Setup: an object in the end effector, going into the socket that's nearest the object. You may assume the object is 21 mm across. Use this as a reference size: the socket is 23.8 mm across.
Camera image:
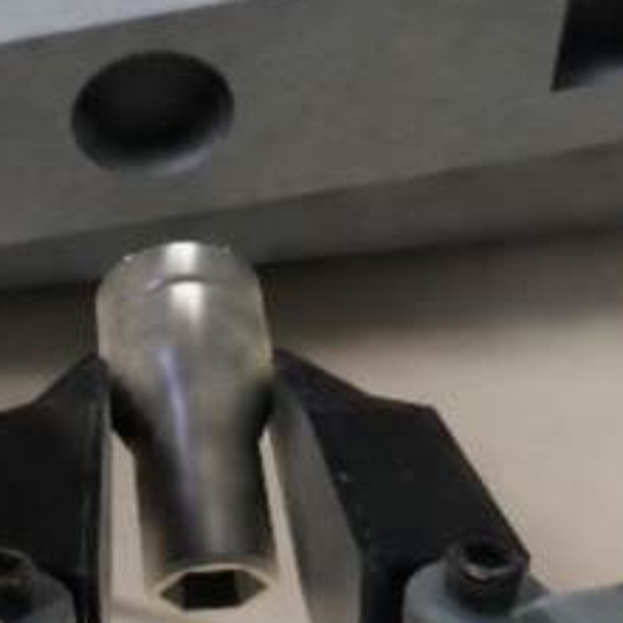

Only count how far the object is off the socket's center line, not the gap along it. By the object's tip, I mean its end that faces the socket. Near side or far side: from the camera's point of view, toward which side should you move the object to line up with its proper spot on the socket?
Near side

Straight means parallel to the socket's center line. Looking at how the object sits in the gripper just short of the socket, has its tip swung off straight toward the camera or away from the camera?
Its tip has swung 2° toward the camera.

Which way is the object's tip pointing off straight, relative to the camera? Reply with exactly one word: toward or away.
toward
